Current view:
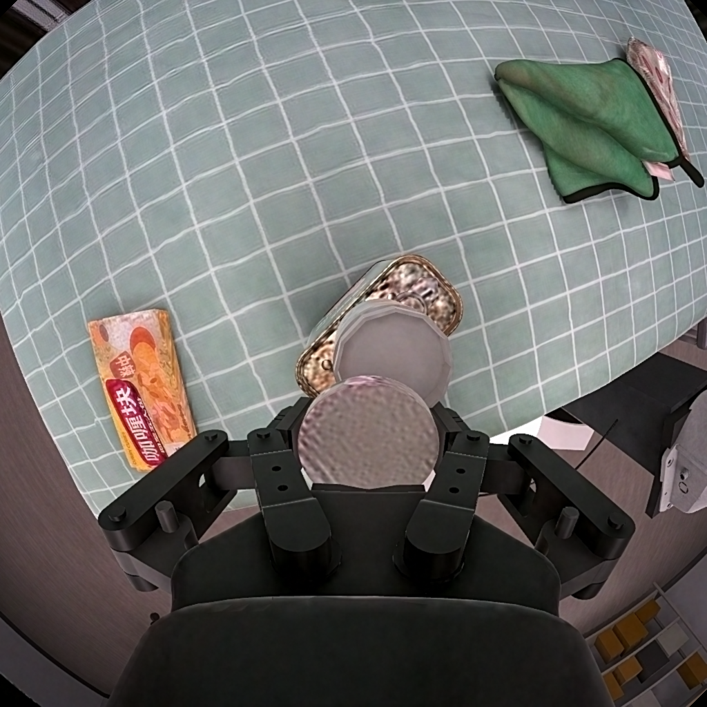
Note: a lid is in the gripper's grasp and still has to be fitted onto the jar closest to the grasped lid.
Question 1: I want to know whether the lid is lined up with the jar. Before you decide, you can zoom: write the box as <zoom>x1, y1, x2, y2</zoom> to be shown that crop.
<zoom>170, 160, 550, 540</zoom>
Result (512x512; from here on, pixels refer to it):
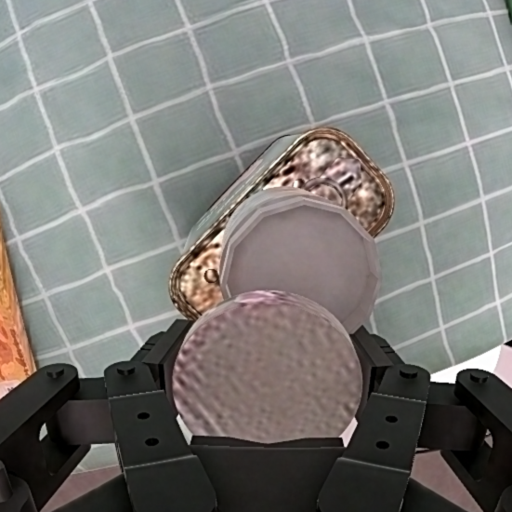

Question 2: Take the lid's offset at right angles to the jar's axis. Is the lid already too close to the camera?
No

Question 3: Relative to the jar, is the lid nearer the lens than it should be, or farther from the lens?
Farther

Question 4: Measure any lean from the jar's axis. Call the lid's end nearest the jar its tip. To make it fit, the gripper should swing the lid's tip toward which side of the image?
Left

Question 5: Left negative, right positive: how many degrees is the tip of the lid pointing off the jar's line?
6°

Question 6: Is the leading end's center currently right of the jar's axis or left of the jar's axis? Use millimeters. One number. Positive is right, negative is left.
-20

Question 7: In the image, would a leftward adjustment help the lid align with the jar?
No

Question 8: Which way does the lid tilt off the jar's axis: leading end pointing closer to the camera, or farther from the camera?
farther

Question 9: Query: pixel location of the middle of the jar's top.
[304, 282]

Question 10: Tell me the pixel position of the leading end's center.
[267, 375]

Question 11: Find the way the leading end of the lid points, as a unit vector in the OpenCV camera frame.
[0.04, -0.25, 0.97]

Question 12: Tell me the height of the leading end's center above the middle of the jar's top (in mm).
5 mm

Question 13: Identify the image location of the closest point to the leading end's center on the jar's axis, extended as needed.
[307, 288]

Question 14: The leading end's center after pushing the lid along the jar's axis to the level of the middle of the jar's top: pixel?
[265, 367]
